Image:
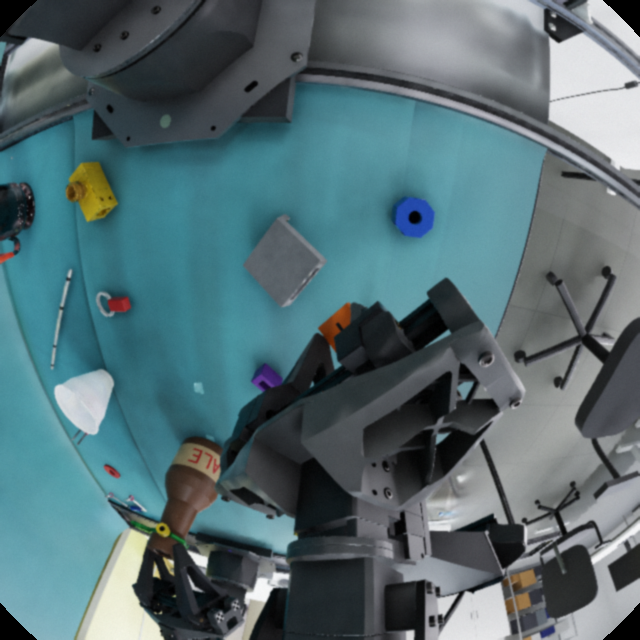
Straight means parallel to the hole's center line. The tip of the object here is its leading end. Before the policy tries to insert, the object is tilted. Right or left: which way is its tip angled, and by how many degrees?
Right, 7 degrees

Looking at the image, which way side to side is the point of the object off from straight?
Right
